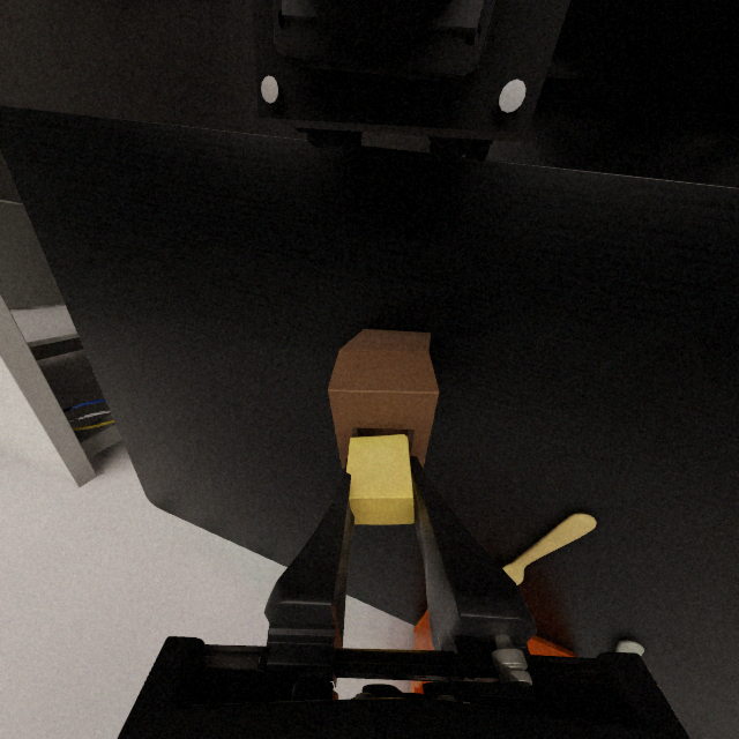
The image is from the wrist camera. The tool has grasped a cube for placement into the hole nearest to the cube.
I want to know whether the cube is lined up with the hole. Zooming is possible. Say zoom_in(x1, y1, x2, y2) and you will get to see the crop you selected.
zoom_in(310, 380, 470, 540)
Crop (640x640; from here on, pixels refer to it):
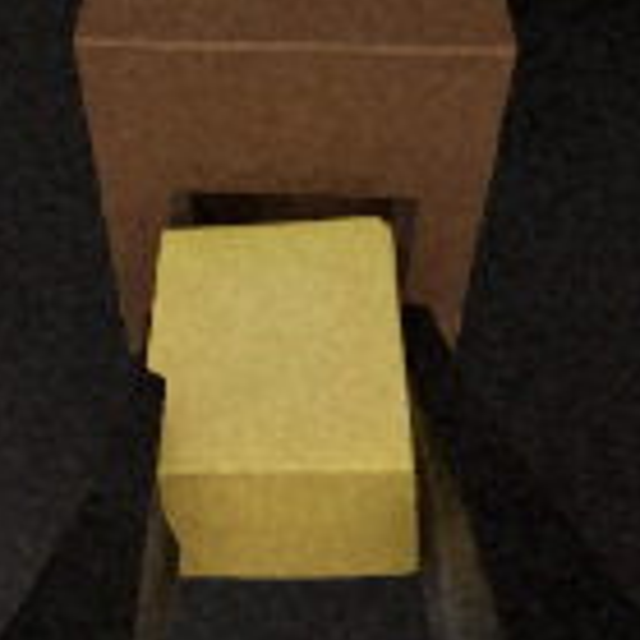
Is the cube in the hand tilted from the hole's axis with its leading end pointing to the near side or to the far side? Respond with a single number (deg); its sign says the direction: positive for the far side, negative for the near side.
-1
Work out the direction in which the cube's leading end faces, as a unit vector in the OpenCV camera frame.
[0.03, -0.62, 0.79]
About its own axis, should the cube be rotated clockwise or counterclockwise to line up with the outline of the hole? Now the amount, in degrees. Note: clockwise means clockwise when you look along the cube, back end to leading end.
Clockwise, 7 degrees
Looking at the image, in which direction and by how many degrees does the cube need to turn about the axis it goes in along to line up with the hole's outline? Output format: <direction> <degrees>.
clockwise 7
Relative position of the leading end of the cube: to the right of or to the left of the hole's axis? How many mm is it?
Left, 1 mm
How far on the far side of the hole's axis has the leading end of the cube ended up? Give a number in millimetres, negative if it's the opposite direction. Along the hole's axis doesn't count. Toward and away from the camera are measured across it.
-2
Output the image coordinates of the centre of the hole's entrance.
(290, 267)
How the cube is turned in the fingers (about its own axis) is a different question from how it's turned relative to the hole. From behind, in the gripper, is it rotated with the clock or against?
against
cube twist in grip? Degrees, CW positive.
-8°
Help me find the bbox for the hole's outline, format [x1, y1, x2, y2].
[165, 190, 419, 335]
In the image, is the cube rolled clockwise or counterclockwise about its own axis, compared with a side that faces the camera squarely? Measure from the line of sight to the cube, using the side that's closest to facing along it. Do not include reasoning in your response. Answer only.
Counterclockwise
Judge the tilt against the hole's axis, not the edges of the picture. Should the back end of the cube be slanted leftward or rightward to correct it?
It should be slanted leftward.
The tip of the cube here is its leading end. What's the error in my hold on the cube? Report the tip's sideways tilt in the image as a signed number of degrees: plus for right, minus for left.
-2°
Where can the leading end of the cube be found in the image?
(286, 285)
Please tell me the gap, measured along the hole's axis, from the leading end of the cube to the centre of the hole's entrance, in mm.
4 mm
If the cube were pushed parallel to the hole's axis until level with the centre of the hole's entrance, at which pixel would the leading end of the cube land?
(287, 261)
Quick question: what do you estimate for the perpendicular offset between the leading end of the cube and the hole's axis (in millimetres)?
2 mm
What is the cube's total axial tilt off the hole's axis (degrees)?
2 degrees
